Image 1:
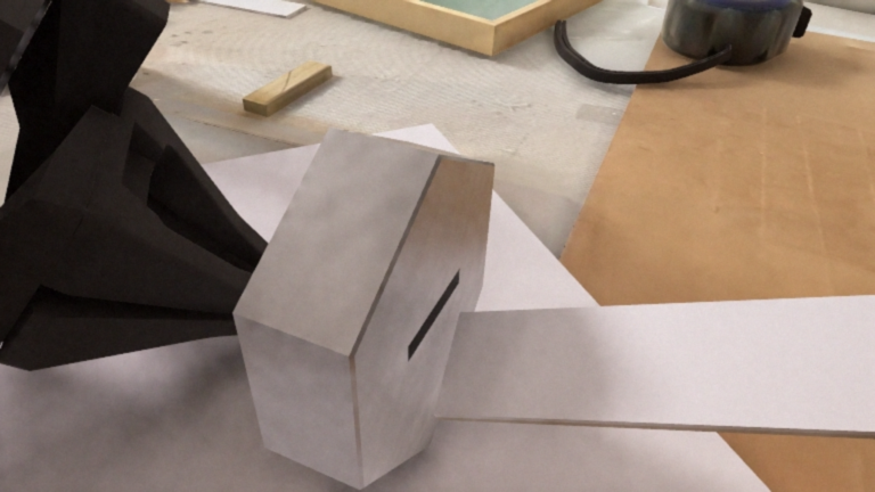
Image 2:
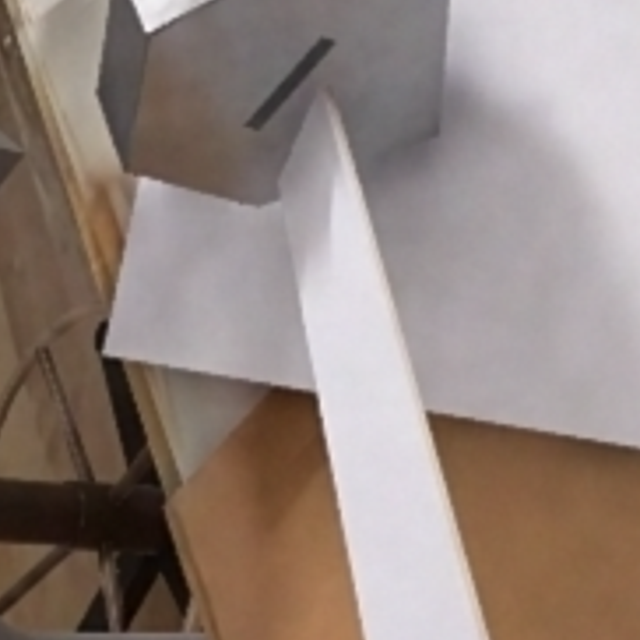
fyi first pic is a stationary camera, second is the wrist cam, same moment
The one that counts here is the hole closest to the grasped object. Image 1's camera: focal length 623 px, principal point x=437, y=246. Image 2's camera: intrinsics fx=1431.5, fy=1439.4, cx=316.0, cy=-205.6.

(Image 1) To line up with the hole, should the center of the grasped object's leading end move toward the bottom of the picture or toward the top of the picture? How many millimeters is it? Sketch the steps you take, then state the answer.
Leading end at x=449, y=363, hole at x=435, y=312
Gap along the axis ≈ 6.1 mm
Pushed straight in, it lands at x=422, y=353
Its miss has a component of 43.4 px toward the bottom of the picture
Scale that way ≈ 4.89 px/mm
Offset = 43.4 / 4.89 = 8.9 mm
Final answer: Up, 8.9 mm
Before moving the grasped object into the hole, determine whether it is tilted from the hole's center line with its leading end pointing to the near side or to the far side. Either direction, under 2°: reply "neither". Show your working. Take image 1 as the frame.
If it were straight, the grasped object would be seen about 77° from end-on
It's seen about 64° from end-on
Its tail end leans 77 - 64 = 13° to the near side, so its leading end points to the far side
Final answer: Far side
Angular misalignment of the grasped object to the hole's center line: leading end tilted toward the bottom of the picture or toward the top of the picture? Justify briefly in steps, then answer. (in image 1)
Leading end at x=449, y=363
50 mm back along its center line: x=718, y=362
If it were straight, that would be at x=707, y=455
The difference has a component of 90.1 px toward the top of the picture
At about 5.83 px/mm, that's 90.1 / 5.83 = 15.5 mm
Its tail end leans asin(15.5 / 50) = 18° that way, so its leading end points toward the bottom of the picture
Final answer: Down
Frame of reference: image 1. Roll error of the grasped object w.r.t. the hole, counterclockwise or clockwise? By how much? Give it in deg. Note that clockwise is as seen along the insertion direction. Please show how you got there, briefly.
Across its leading end, its midline runs from x=435, y=417 to x=461, y=315
Matched to the hole, that would run from x=430, y=407 to x=466, y=325
So it's rolled about 15° counterclockwise
Final answer: Counterclockwise, 15°
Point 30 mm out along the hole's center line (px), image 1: x=578, y=359
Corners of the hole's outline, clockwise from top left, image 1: x=459, y=268, x=458, y=283, x=408, y=362, x=408, y=346
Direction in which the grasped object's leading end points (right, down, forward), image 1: [-0.89, 0.09, 0.45]
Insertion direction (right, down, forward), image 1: [-0.91, -0.27, 0.30]
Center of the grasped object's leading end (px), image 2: x=304, y=135
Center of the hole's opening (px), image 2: x=289, y=84
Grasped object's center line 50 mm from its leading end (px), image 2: x=342, y=296
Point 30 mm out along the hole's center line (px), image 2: x=347, y=200
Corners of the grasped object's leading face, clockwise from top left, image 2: x=320, y=83, x=331, y=86, x=288, y=185, x=277, y=182
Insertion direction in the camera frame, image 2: [-0.37, -0.56, 0.74]
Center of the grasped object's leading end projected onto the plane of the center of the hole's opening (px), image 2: x=293, y=113
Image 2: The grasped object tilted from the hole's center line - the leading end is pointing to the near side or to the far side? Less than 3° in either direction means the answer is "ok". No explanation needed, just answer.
Far side
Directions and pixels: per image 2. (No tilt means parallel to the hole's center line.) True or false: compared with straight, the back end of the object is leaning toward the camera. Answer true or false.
true
